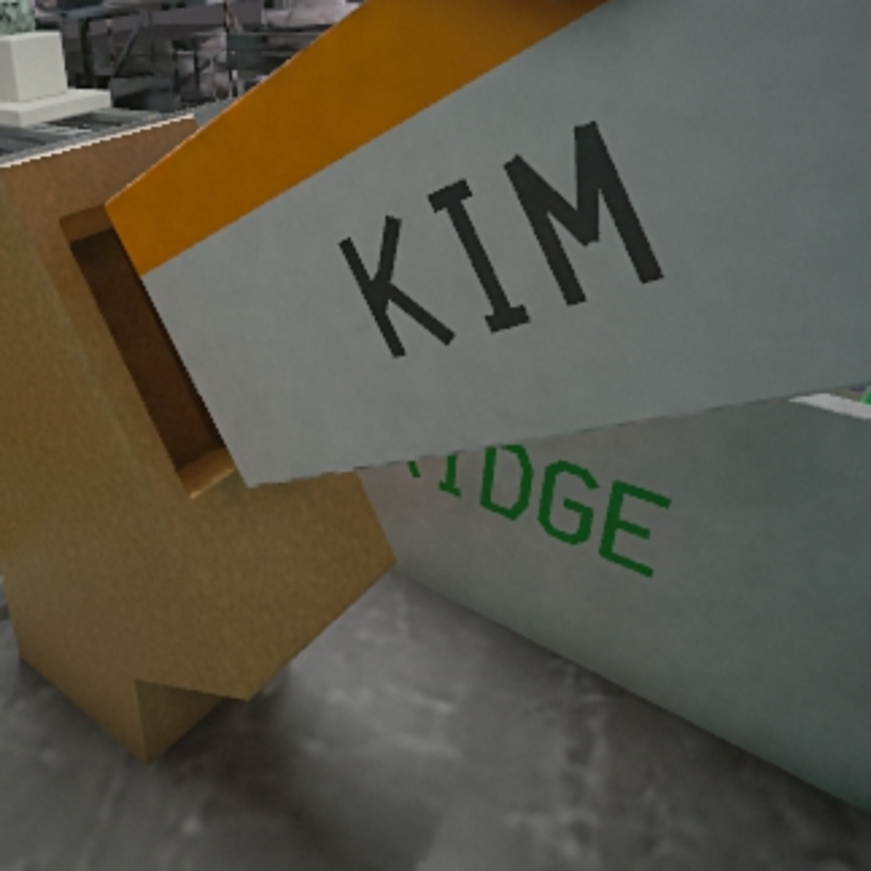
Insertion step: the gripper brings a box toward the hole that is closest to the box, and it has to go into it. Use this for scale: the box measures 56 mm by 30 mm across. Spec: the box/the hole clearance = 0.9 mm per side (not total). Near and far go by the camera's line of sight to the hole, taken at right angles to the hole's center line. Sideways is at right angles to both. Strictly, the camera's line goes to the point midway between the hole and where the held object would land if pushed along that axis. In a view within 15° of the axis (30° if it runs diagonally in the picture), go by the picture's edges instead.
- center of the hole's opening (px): (184, 331)
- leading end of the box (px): (230, 318)
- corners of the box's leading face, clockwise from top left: (100, 205), (215, 161), (341, 416), (245, 490)
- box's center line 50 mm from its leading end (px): (454, 220)
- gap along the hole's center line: 12 mm
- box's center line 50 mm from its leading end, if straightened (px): (452, 222)
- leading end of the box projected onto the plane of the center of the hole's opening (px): (192, 335)

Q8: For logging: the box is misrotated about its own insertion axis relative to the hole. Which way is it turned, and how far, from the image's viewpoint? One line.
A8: counterclockwise 2 degrees

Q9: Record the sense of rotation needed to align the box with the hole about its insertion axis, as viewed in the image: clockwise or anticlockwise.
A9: clockwise

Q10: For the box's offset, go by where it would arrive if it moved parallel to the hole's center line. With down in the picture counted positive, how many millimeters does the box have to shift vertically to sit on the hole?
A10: -1 mm

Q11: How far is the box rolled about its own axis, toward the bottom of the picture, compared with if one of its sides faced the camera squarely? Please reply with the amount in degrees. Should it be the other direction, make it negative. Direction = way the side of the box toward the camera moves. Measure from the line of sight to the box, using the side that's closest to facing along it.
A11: 4
